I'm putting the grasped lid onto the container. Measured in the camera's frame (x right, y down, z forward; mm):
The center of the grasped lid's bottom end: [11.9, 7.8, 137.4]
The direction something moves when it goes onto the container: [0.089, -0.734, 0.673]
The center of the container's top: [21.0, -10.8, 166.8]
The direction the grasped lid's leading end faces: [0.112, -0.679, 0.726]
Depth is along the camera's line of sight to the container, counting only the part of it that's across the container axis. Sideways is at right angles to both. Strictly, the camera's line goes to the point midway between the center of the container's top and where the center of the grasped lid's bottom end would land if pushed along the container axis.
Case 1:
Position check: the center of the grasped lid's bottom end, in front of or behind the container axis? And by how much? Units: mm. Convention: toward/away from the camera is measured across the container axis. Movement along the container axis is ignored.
9.6 mm in front
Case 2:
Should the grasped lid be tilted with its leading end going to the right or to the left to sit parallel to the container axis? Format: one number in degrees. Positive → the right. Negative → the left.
-1.0
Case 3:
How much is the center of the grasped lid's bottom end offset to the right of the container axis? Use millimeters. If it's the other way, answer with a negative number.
-5.4
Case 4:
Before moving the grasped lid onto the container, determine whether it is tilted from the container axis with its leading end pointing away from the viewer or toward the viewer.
Away
